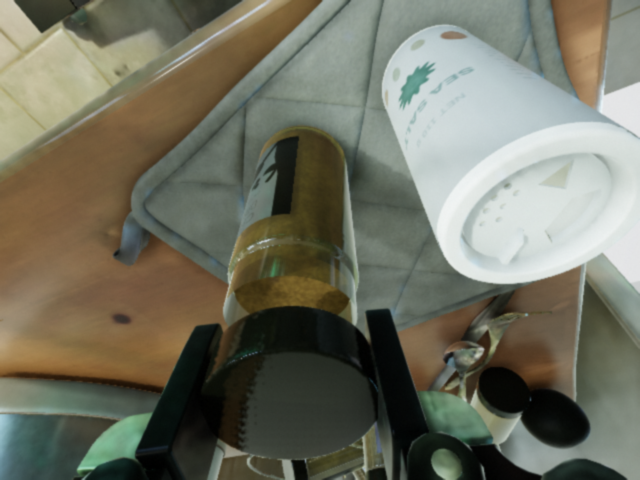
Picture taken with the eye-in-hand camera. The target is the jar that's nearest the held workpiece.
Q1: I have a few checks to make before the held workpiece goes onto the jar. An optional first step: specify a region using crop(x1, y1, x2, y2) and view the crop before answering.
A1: crop(130, 180, 370, 420)
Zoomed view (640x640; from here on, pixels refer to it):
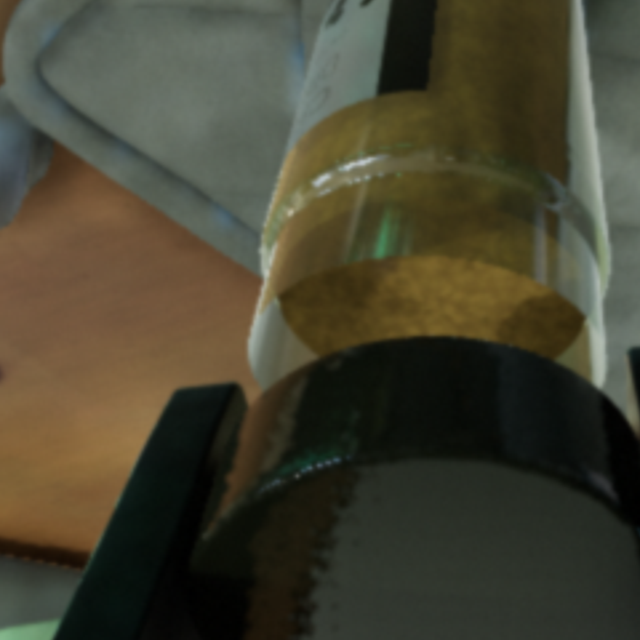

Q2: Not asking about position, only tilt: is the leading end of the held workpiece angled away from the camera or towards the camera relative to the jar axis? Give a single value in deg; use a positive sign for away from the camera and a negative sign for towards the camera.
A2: 13.6

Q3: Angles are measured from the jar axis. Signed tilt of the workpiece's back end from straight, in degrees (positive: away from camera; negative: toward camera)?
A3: -13.6°

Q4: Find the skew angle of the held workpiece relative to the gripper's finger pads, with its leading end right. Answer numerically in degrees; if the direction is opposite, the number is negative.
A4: -1.1

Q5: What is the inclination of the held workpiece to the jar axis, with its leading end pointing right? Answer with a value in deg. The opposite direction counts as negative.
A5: -0.8

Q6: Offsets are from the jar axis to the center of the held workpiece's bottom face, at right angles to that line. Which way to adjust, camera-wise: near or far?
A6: Near.

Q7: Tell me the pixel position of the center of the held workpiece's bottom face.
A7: (435, 495)

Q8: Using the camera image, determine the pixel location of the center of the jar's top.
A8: (433, 307)

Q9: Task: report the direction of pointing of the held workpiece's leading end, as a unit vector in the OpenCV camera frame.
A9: [-0.04, -0.50, 0.87]

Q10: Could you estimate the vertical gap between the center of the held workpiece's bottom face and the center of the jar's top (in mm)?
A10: 21.8

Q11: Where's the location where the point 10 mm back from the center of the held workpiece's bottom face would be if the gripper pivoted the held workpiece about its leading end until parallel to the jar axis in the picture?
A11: (429, 597)

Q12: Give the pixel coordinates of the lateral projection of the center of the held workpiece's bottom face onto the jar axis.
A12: (420, 481)

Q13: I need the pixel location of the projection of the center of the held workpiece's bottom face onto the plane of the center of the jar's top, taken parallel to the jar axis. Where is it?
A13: (446, 323)
